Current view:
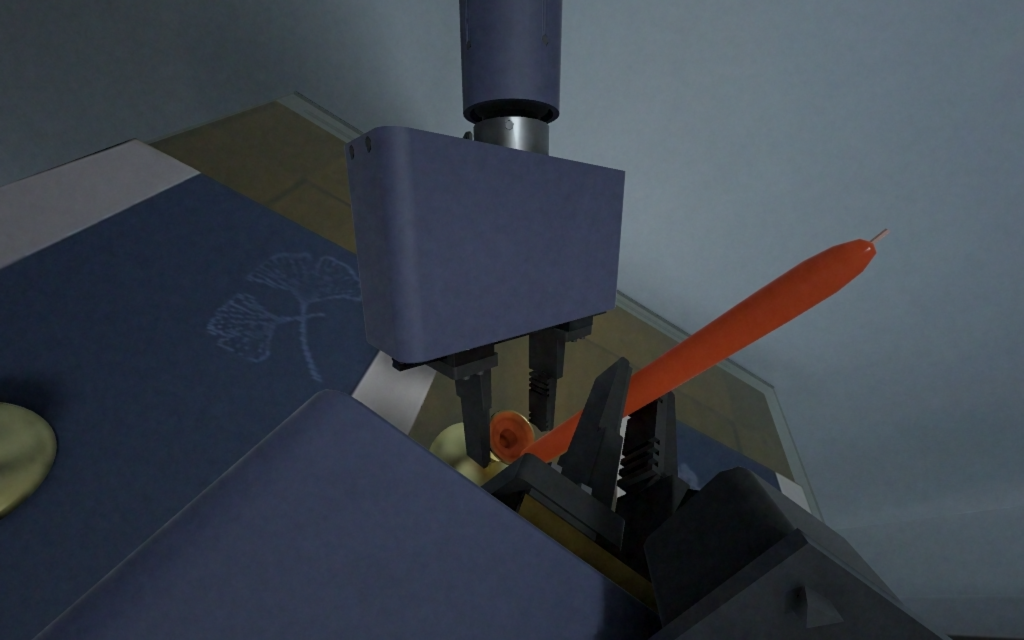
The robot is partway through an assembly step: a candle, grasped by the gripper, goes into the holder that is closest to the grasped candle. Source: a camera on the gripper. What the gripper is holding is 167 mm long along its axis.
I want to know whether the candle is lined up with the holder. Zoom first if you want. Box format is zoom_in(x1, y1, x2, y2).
zoom_in(410, 380, 600, 570)
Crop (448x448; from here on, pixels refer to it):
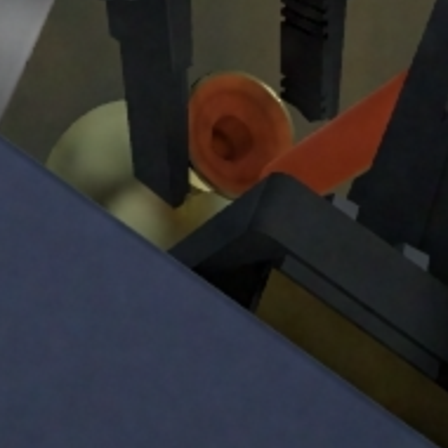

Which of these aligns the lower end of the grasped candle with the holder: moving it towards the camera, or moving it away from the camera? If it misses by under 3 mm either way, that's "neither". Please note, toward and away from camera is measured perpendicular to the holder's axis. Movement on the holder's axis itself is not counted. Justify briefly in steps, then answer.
Leading end at (279, 187), holder at (240, 132)
Gap along the axis ≈ 18.6 mm
Pushed straight in, it lands at (242, 208)
Its miss has a component of 35.6 px towards the camera
Scale that way ≈ 3.35 px/mm
Offset = 35.6 / 3.35 = 10.6 mm
Answer: away

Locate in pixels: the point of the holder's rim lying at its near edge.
(196, 158)

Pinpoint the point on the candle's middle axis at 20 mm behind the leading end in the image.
(321, 161)

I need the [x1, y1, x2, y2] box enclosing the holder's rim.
[187, 76, 290, 192]

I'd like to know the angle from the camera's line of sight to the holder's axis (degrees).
34

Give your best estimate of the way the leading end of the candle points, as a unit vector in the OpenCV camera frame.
[-0.42, 0.57, 0.70]

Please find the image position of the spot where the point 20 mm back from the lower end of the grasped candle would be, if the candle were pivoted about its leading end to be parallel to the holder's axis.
(325, 161)

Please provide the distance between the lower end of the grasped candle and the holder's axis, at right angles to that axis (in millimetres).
19.2
